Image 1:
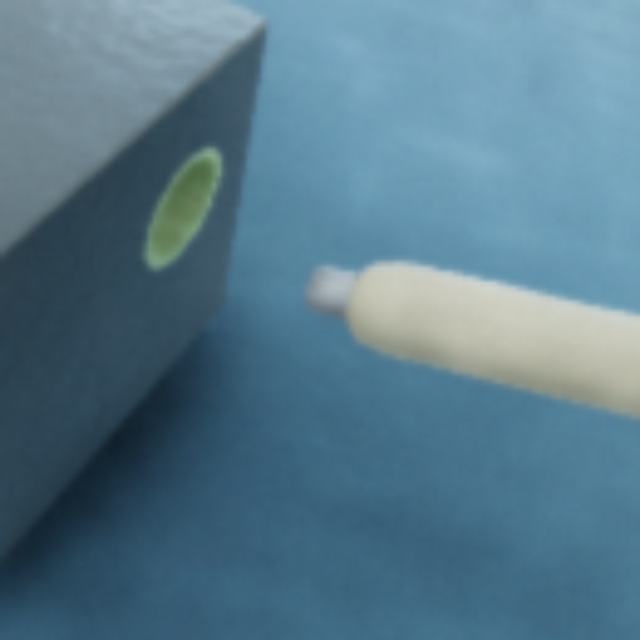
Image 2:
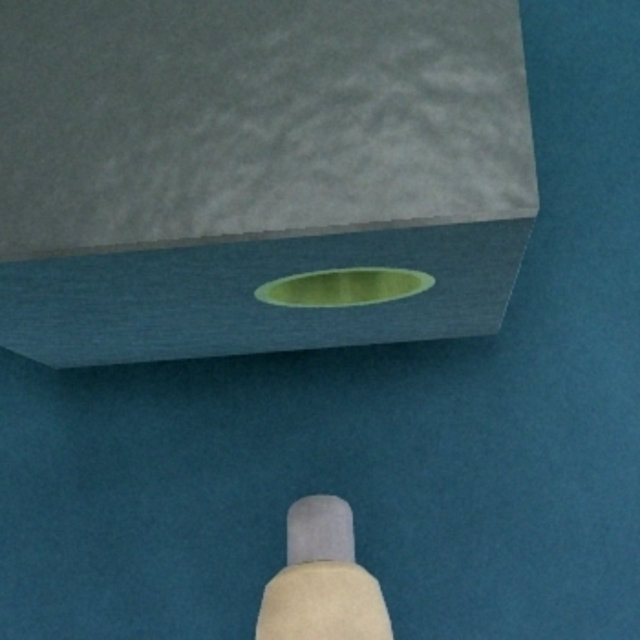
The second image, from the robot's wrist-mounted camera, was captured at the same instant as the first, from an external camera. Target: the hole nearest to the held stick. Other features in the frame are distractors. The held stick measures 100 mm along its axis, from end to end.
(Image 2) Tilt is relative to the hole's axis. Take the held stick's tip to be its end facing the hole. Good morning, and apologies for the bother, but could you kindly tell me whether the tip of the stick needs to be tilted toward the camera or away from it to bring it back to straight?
Toward
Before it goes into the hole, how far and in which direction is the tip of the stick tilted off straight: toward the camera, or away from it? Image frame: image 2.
16° away from the camera
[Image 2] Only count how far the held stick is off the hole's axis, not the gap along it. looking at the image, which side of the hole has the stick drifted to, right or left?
left
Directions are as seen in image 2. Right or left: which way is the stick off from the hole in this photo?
It's off to the left.
